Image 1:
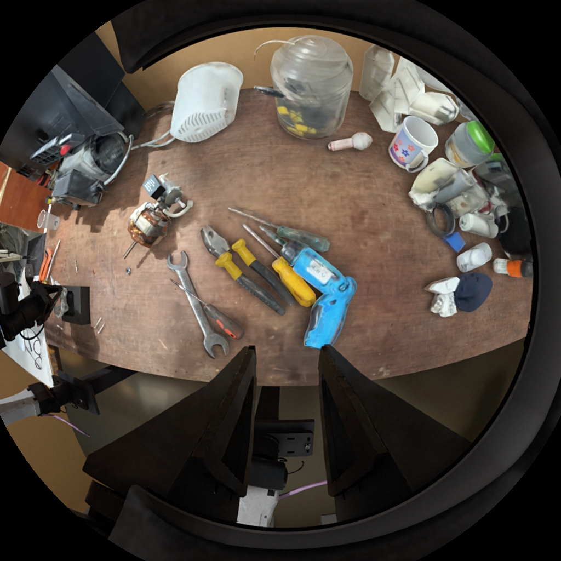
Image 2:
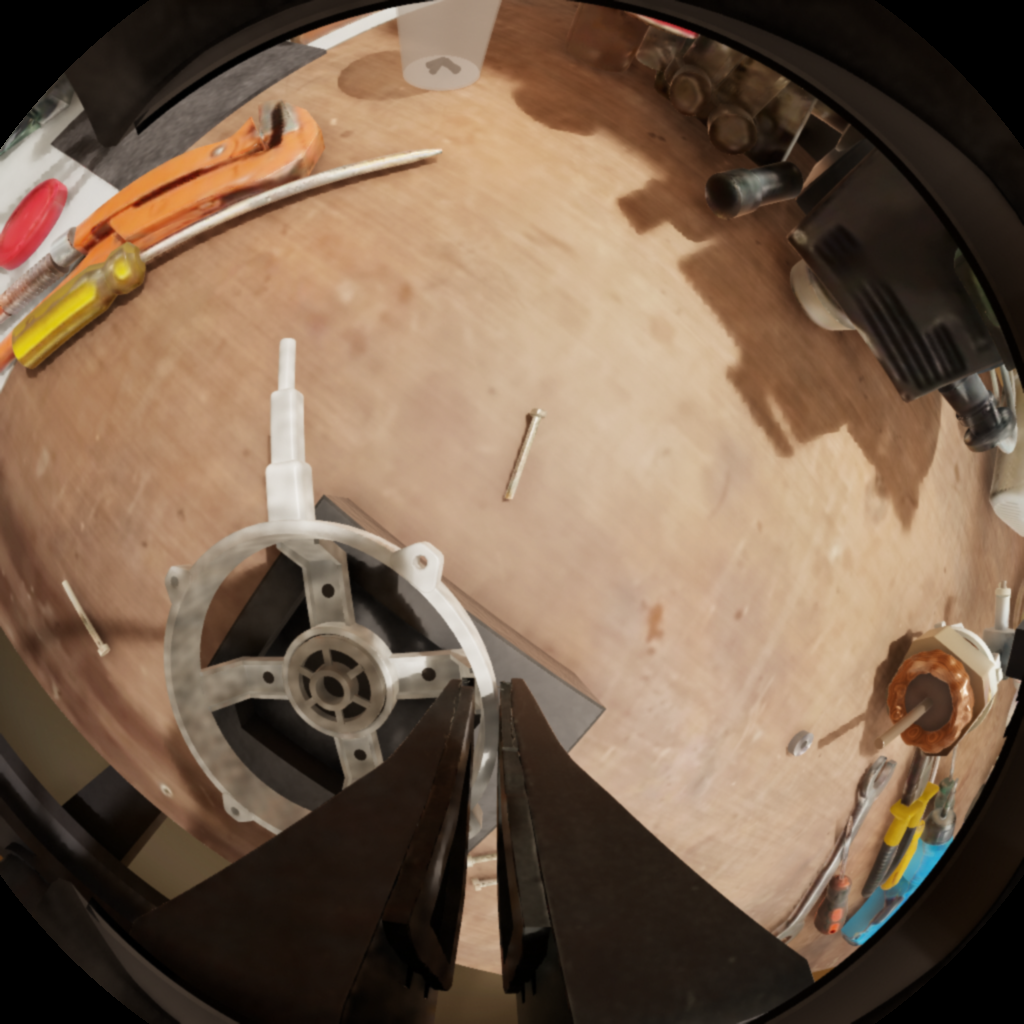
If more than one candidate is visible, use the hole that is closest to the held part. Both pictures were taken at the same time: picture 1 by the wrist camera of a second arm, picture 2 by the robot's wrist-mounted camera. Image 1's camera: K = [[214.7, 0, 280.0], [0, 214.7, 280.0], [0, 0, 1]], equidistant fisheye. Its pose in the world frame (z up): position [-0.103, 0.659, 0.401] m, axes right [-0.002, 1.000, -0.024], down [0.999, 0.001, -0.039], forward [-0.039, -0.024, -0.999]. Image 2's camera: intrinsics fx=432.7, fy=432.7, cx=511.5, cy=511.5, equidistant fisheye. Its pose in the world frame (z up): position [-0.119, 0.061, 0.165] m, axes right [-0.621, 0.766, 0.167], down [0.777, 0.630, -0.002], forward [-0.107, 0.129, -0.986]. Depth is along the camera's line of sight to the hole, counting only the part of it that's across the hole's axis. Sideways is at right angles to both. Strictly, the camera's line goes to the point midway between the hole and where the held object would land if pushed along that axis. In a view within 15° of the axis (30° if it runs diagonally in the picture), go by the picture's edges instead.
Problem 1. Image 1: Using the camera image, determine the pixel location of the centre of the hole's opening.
[68, 303]
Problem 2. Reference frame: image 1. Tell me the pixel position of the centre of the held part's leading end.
[64, 299]
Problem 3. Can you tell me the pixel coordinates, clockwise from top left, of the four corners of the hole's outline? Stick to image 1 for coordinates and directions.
[62, 290], [73, 291], [74, 317], [63, 314]
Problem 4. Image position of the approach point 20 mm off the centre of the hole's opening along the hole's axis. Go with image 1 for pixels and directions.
[62, 303]
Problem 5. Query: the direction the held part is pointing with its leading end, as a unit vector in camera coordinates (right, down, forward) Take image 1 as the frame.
[0.15, -0.03, 0.99]
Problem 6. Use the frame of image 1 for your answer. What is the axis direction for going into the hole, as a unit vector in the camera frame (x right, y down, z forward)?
[0.02, 0.04, 1.00]
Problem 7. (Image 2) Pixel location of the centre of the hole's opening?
[353, 709]
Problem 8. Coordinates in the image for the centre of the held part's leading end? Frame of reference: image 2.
[345, 675]
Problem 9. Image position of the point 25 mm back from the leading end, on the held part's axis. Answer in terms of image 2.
[311, 708]
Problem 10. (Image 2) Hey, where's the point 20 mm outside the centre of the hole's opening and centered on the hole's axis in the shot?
[341, 740]
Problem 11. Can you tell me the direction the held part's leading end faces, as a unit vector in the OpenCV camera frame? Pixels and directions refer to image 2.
[-0.02, 0.03, 1.00]
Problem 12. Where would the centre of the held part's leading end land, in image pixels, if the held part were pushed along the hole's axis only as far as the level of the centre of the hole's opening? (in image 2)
[350, 666]
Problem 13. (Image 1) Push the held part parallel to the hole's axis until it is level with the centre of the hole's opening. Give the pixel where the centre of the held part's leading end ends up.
[66, 299]
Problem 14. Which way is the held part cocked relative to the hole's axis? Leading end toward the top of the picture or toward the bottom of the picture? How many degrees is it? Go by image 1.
up, 3.3 degrees
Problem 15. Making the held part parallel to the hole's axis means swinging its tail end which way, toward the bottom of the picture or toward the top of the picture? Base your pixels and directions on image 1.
up
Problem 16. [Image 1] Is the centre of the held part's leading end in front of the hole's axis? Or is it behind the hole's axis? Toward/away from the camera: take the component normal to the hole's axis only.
behind
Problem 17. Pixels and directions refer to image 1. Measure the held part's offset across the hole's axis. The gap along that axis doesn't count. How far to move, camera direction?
8 mm toward the camera.
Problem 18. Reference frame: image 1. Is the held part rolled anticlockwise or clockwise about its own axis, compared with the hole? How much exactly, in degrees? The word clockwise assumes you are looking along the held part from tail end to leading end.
anticlockwise, 0.2 degrees
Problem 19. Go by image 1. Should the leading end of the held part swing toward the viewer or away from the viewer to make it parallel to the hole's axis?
away
